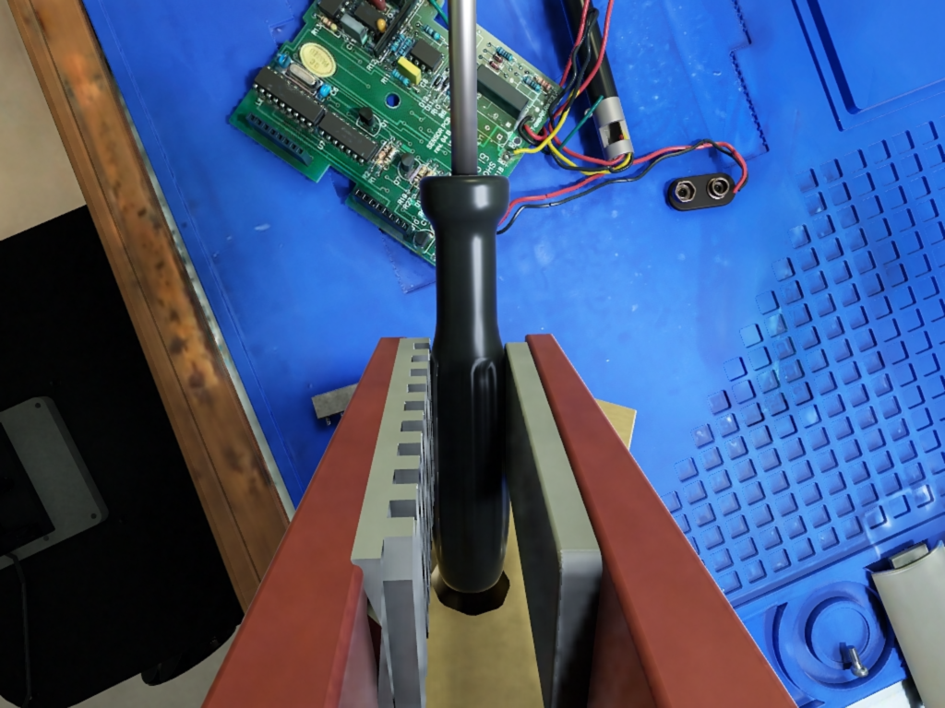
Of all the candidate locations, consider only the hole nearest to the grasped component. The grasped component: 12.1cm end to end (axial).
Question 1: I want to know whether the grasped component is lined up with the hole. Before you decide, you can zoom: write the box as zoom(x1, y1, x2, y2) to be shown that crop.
zoom(280, 258, 730, 708)
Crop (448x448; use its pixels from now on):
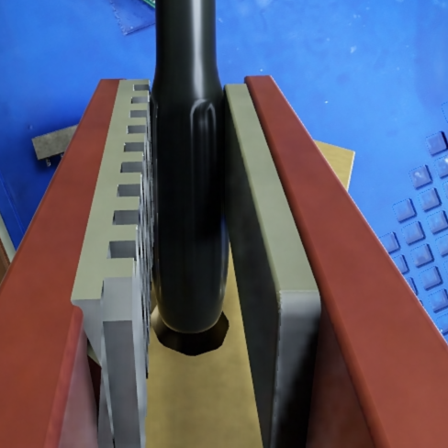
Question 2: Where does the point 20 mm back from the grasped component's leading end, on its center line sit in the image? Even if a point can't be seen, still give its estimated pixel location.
x=188, y=203
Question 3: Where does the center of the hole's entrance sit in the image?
x=189, y=321
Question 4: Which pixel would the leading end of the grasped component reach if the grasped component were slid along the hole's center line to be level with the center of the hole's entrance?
x=187, y=333
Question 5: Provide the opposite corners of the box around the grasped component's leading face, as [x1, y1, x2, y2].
[160, 296, 220, 340]
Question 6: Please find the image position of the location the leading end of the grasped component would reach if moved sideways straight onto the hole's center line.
x=192, y=305
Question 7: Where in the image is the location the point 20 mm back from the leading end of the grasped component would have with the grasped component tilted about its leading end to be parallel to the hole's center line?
x=207, y=214
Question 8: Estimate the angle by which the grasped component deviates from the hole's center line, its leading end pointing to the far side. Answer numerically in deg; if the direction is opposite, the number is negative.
-6
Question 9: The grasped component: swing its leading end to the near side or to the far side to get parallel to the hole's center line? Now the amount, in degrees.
6° to the far side
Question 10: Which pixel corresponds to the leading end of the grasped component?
x=190, y=317
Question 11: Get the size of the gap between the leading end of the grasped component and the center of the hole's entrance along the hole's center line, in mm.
3.6
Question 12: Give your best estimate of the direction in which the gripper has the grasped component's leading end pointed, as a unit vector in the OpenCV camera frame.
[0.01, 0.95, 0.32]
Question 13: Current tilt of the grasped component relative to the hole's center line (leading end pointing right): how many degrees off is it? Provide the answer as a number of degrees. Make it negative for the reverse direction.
8
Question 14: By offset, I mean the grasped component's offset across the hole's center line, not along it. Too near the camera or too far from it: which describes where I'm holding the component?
Too near the camera.
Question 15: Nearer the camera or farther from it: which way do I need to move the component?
Farther from it.
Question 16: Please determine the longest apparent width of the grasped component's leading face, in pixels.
61
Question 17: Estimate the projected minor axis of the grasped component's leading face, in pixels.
43
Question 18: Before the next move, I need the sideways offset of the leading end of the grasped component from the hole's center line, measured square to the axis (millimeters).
2.5
